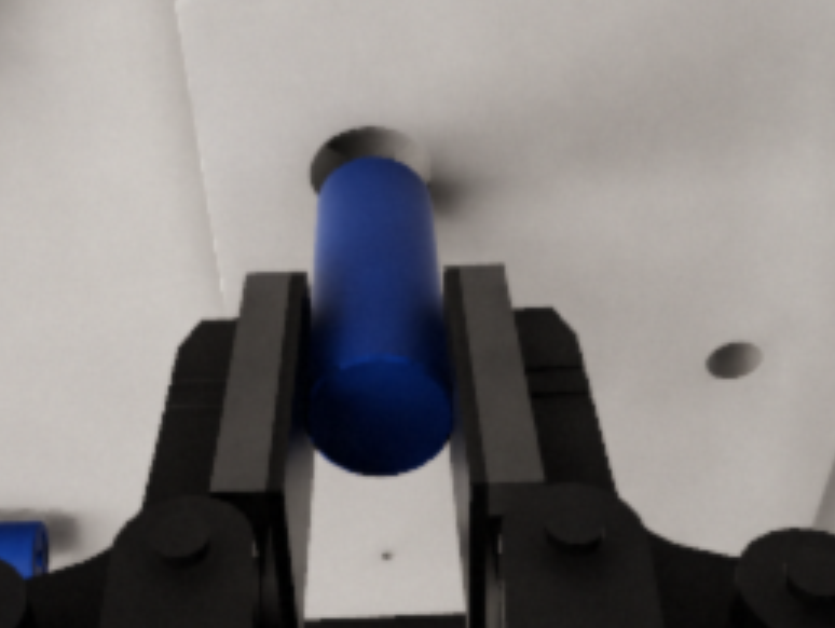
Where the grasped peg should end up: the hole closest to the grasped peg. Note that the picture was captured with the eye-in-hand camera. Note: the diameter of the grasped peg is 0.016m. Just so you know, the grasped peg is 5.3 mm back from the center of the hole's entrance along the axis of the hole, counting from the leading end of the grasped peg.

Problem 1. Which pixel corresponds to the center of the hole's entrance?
[370, 174]

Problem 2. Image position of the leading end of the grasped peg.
[374, 207]

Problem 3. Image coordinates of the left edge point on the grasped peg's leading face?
[316, 210]

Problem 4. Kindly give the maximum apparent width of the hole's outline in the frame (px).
119

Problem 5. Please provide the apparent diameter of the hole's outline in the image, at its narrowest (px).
91

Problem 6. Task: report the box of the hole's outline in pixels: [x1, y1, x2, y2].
[310, 127, 429, 218]

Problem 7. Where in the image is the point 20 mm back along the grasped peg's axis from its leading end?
[376, 280]

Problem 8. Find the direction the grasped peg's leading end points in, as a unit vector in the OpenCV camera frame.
[0.00, -0.48, 0.88]

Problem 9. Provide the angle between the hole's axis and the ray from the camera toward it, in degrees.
40

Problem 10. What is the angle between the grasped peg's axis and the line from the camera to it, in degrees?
27

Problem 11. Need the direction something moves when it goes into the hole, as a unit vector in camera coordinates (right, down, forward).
[-0.02, -0.68, 0.73]

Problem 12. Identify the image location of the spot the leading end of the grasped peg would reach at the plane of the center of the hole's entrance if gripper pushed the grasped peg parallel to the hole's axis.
[372, 182]

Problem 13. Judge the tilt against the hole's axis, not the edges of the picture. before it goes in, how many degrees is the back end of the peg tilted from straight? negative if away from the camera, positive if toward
+14°

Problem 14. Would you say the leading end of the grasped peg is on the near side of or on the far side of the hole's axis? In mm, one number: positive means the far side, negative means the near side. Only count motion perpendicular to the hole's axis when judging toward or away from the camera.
+2

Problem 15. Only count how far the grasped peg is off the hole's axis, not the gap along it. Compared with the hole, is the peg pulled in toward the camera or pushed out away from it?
Pushed out

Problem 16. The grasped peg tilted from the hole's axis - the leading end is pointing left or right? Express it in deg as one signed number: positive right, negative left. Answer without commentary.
+1

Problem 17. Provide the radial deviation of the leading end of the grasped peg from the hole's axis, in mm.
2
